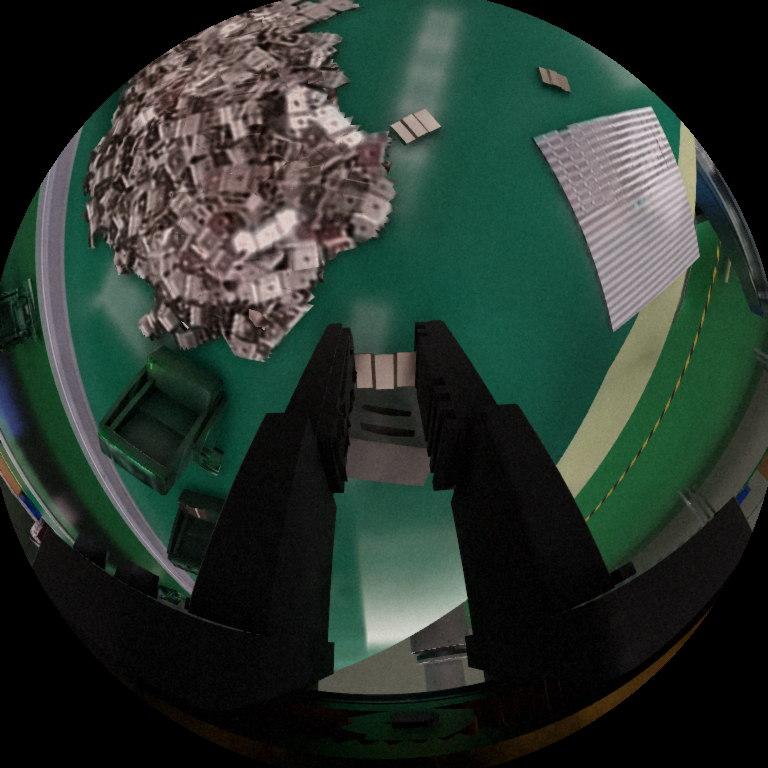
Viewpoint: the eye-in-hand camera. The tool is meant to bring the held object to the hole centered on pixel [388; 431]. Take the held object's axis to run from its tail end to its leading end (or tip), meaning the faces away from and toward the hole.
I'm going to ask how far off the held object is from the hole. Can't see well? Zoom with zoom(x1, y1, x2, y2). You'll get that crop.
zoom(320, 350, 500, 530)
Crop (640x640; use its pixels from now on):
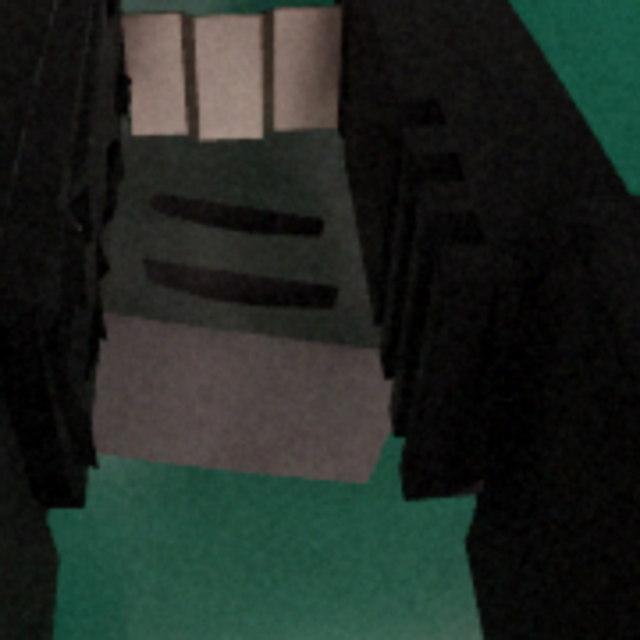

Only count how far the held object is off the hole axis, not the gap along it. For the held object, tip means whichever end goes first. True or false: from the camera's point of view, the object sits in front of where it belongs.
True

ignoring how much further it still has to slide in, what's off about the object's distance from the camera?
it's too close

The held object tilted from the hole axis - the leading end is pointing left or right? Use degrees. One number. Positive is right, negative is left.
12

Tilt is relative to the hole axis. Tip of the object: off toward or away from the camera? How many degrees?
Away, 8°

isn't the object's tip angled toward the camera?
no
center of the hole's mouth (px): (243, 288)
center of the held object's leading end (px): (240, 127)
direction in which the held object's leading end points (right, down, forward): [0.03, 0.83, 0.55]
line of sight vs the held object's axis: 56°
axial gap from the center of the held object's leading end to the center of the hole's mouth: 19.5 mm
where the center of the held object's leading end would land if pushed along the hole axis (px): (192, 324)
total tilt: 15°
